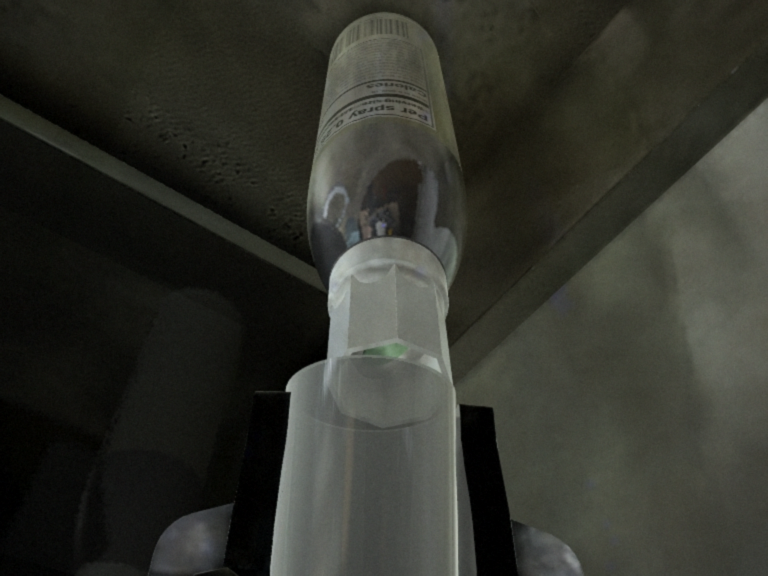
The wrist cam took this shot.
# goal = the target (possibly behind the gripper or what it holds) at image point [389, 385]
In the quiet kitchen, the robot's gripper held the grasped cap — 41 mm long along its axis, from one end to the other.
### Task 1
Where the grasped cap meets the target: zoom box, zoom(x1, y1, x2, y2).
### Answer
zoom(80, 156, 500, 576)
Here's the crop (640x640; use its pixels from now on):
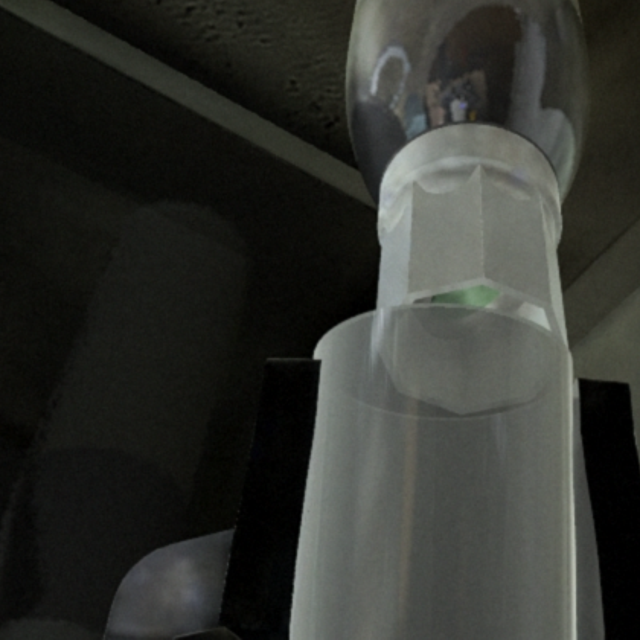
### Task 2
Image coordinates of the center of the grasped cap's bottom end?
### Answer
(443, 367)
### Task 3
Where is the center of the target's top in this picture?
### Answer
(471, 349)
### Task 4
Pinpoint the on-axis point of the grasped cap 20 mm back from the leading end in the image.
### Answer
(438, 510)
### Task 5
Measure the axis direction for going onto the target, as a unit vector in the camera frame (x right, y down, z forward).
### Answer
[-0.01, -0.61, 0.79]
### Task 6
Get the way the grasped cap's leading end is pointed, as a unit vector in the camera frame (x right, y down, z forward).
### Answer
[0.02, -0.81, 0.58]
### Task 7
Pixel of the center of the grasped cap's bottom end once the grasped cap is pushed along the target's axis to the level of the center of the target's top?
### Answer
(443, 304)
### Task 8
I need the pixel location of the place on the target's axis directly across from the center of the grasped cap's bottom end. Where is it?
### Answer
(472, 413)
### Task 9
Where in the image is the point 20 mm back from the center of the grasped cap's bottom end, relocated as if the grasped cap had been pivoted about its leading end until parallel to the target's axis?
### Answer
(442, 488)
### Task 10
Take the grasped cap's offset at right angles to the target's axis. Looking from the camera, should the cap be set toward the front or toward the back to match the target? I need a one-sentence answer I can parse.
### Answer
It should be set toward the back.
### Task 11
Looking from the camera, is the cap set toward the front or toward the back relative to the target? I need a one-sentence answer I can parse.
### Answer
It is set toward the front.
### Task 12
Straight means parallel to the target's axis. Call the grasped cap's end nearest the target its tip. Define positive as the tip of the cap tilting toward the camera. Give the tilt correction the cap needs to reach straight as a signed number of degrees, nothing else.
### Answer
-17
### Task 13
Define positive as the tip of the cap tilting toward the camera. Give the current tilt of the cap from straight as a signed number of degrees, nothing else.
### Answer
17
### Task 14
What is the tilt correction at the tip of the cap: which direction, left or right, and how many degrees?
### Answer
Left, 2°
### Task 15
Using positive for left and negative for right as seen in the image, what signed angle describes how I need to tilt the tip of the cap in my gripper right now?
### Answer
2°
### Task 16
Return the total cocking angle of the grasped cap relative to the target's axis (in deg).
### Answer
17°
